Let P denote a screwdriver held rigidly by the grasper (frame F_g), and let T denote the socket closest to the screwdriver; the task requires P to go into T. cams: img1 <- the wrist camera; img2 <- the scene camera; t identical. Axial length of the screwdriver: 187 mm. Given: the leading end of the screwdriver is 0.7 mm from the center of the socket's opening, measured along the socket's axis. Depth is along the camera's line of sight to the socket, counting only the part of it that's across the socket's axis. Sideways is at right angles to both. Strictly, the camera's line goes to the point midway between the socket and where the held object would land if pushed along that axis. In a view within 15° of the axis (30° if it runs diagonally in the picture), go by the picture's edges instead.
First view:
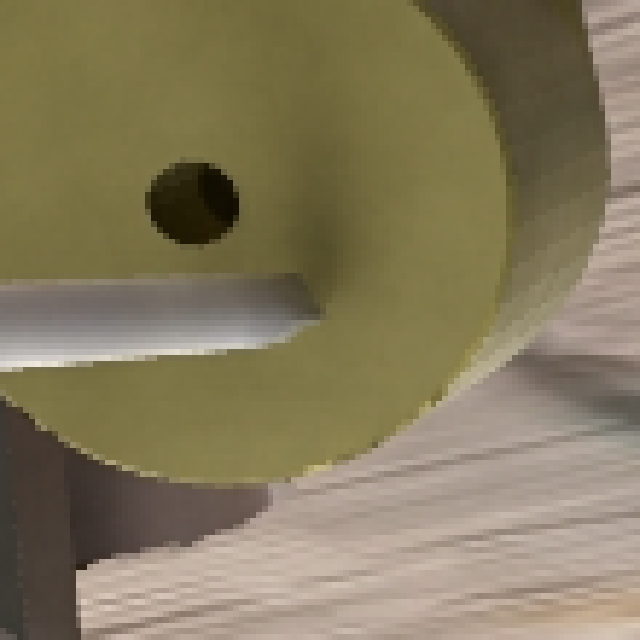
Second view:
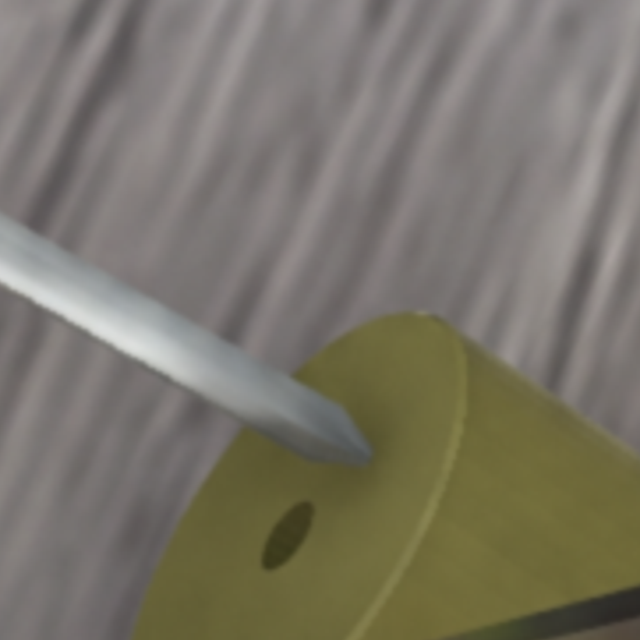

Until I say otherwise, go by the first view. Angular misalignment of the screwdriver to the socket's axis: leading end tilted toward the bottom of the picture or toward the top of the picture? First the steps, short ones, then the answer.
Leading end at (311, 306)
30 mm back along its center line: (142, 318)
If it were straight, that would be at (173, 375)
The difference has a component of 64.6 px toward the top of the picture
At about 16.43 px/mm, that's 64.6 / 16.43 = 3.9 mm
Its back end leans asin(3.9 / 30) = 7° that way, so its leading end points toward the bottom of the picture
So: Down

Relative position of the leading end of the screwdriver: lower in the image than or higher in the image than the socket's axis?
Lower

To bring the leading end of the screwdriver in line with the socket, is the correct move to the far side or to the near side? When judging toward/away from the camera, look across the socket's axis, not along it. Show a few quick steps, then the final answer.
The first view: leading end at (311, 306), socket at (192, 203)
The second view: leading end at (369, 458), socket at (287, 535)
Let g be the gap along the axis, d the offset away from the first view's camera, and s the offset downward in the first view
s ≈ 9.8 mm
In the first view it looks -4.3 mm out along the axis: 0.31 g + 0.95 d - 0.07 s = -4.3
In the second view it looks -2.0 mm out along the axis: 0.92 g - 0.19 d - 0.35 s = -2.0
Solving: g = 0.7 mm, d = -4.0 mm
So: Far side
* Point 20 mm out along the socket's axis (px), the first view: (97, 238)
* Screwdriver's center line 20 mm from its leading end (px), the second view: (148, 334)
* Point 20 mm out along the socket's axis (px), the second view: (86, 403)
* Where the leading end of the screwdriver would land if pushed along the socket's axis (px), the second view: (376, 463)
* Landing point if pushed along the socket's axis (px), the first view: (314, 305)

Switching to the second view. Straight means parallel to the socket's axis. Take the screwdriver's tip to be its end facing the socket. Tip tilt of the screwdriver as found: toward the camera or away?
As found, the tip is tilted 6° toward the camera.

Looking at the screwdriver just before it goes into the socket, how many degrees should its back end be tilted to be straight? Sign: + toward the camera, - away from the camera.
+6°
